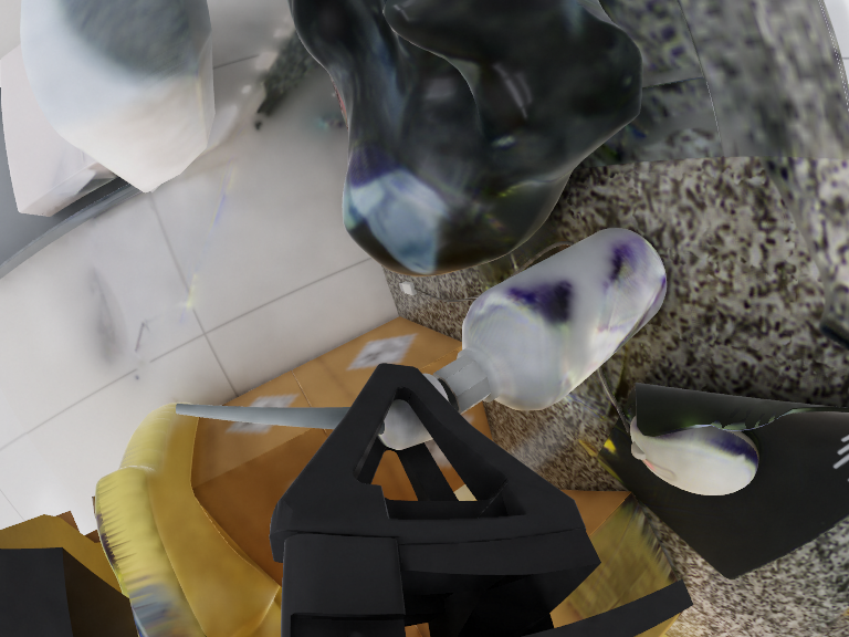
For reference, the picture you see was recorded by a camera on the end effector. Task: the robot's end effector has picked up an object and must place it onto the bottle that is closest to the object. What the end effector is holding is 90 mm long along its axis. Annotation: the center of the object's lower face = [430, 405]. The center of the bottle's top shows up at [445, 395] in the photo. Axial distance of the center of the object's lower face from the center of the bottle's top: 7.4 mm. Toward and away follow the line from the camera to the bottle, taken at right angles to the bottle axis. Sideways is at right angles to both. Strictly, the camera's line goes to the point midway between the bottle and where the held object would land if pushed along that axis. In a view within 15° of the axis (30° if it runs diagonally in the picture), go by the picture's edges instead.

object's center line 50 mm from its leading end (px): [304, 438]
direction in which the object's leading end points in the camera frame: [0.82, -0.11, 0.57]
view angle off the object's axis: 57.2 degrees
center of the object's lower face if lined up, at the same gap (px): [430, 405]
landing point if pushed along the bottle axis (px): [446, 395]
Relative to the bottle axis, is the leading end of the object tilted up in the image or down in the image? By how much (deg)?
down, 12.4 degrees
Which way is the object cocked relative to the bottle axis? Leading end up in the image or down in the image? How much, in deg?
down, 12.4 degrees
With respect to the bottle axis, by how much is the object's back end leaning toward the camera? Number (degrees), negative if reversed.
17.2
